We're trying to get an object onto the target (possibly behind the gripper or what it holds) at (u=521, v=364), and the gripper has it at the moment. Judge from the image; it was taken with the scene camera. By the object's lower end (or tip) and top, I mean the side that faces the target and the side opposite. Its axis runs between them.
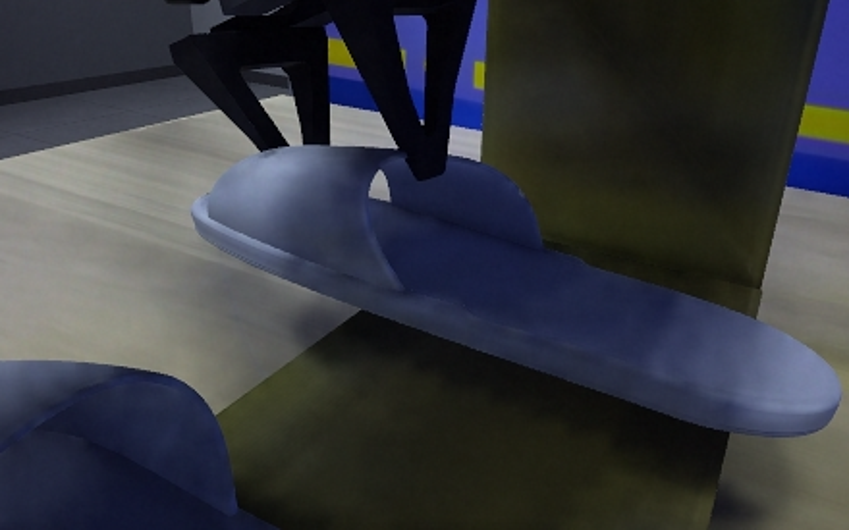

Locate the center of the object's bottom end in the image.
(472,291)
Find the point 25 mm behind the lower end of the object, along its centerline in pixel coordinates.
(482,230)
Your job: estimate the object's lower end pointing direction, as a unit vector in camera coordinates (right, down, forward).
[-0.16, 0.96, 0.23]
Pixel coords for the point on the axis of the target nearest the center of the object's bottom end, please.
(525,321)
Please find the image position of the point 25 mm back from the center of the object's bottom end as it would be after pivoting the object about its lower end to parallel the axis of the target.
(475,232)
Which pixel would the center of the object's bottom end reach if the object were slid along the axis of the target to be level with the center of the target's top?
(470,332)
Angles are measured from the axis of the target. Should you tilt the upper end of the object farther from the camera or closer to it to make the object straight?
closer
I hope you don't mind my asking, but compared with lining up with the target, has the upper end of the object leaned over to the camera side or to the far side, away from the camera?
Far side
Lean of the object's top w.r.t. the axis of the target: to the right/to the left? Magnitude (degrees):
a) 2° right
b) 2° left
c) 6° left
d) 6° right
d
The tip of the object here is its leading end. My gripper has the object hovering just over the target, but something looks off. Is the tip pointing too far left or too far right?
Too far left.
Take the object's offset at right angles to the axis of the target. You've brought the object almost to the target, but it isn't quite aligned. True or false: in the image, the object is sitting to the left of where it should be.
True
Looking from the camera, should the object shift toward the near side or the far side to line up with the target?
Near side
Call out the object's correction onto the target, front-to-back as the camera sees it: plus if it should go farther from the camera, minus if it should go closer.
-20.2 mm
